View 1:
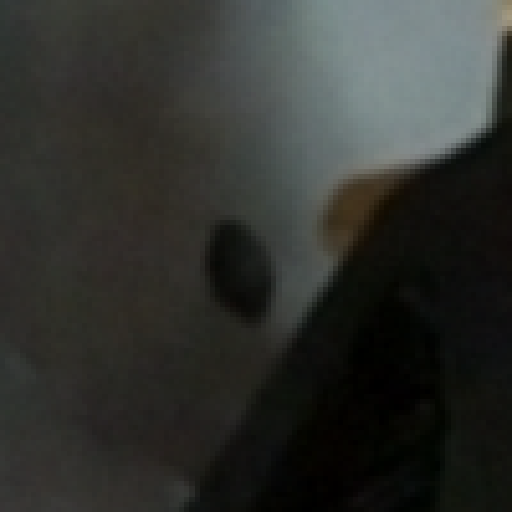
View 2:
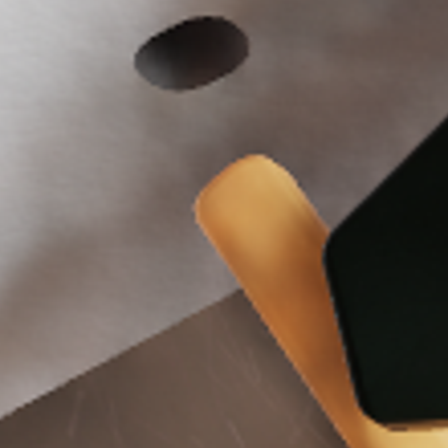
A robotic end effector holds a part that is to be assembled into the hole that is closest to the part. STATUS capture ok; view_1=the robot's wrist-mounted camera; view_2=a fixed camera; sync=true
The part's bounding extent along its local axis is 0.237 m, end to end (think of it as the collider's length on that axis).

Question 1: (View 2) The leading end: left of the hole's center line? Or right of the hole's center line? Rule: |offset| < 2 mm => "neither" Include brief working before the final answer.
Leading end at (235, 186), hole at (192, 54)
Gap along the axis ≈ 12.0 mm
Pushed straight in, it lands at (197, 52)
Its miss has a component of 5.1 px right
Scale that way ≈ 13.89 px/mm
Offset = 5.1 / 13.89 = 0.4 mm
Final answer: neither

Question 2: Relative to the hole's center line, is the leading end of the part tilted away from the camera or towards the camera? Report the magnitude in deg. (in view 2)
Away, 1°

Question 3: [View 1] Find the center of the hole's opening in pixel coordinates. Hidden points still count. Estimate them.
(240, 271)

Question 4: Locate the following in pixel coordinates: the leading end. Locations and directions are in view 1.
(350, 229)

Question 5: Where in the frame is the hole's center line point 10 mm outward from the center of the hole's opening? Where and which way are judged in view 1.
(332, 233)

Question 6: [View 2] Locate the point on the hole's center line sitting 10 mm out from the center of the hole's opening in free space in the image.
(223, 165)

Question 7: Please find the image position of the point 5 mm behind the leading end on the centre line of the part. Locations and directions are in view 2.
(269, 236)

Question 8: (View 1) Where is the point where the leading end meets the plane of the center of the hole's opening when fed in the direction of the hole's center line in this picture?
(239, 274)
